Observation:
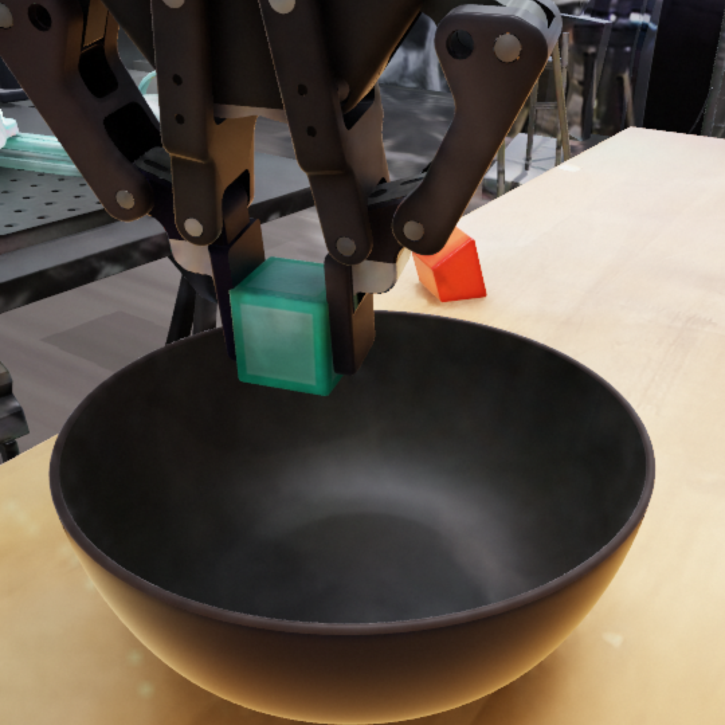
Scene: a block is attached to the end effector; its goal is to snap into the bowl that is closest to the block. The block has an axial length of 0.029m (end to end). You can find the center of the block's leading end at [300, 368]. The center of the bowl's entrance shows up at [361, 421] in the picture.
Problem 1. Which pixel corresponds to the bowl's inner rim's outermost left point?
[67, 429]
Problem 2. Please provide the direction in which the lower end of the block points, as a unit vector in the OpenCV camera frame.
[-0.03, 0.84, 0.54]
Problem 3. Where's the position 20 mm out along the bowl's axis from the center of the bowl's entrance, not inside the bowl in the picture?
[360, 360]
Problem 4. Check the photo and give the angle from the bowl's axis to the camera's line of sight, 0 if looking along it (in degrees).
60
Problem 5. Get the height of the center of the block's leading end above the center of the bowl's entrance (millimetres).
10.3
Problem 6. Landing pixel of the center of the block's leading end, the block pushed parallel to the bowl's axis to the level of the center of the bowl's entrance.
[302, 398]
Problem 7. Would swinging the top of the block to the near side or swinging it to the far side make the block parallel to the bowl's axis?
Far side
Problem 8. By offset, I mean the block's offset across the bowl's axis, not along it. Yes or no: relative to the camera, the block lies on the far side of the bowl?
Yes
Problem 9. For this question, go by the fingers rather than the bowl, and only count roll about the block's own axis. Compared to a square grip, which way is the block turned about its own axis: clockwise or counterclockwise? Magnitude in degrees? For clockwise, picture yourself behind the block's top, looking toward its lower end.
2 degrees clockwise
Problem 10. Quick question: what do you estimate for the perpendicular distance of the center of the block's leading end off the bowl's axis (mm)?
23.1
